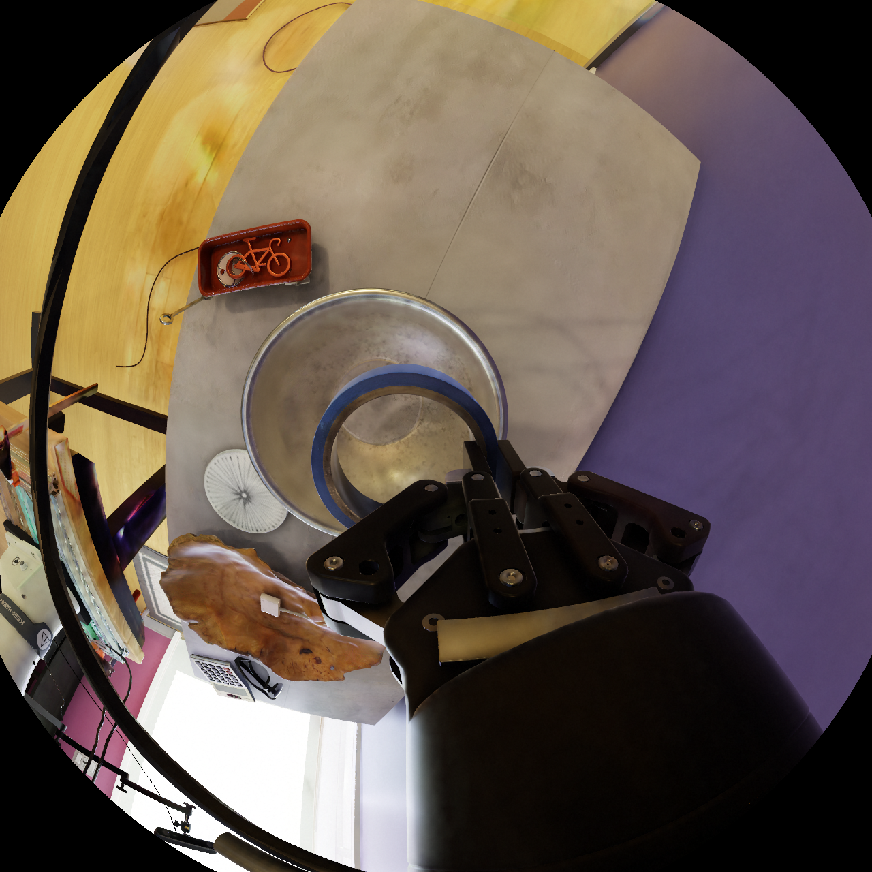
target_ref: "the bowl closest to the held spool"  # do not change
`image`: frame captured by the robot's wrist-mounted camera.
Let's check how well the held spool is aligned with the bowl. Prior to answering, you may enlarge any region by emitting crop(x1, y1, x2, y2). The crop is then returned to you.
crop(140, 250, 620, 730)
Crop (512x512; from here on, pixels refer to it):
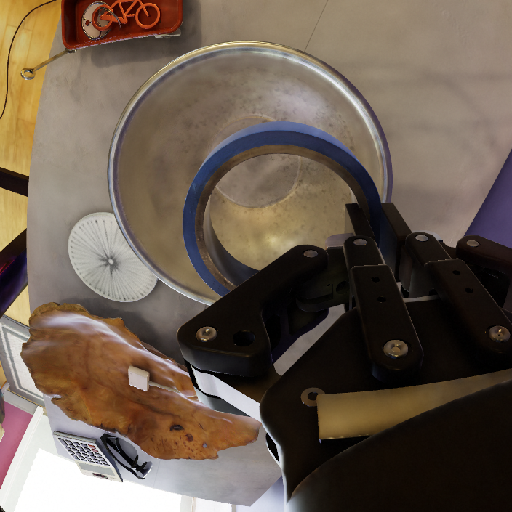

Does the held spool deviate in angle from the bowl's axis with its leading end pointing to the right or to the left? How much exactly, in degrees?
0 deg

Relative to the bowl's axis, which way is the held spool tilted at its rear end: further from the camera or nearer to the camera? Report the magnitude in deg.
1 deg nearer

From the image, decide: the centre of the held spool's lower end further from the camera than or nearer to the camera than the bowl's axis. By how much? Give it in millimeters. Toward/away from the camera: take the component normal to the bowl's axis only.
13 mm nearer

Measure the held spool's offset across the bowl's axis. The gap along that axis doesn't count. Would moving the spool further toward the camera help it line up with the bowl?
No

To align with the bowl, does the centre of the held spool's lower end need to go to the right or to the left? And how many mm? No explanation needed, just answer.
22 mm left

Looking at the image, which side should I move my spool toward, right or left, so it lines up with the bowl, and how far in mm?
Left, 22 mm
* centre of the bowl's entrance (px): (245, 194)
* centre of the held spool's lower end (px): (281, 212)
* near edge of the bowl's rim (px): (262, 48)
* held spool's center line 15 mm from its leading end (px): (281, 225)
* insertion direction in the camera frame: [-0.10, -0.38, 0.92]
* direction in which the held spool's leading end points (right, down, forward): [-0.10, -0.37, 0.93]
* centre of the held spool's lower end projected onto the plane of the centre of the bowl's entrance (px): (280, 179)
